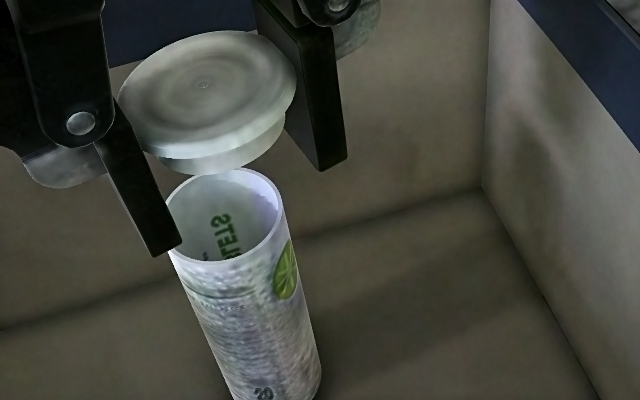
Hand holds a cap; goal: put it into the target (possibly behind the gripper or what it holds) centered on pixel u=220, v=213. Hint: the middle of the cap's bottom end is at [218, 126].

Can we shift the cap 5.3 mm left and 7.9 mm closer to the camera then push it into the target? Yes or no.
No. That move goes the wrong way. Swing the cap's top 4° closer to the camera, pivoting on its leading end. Move the cap 5.3 mm left and 7.9 mm farther from the camera. Then slide it straight in.
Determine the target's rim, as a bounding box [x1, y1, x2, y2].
[163, 169, 278, 261]
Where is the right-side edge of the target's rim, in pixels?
[276, 195]
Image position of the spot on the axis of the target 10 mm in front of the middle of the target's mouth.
[211, 186]
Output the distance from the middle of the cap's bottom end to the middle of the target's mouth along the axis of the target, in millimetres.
34.5
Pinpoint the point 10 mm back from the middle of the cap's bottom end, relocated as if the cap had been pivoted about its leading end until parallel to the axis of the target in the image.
[207, 89]
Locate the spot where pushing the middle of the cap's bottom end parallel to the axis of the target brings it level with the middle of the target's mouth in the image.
[249, 231]
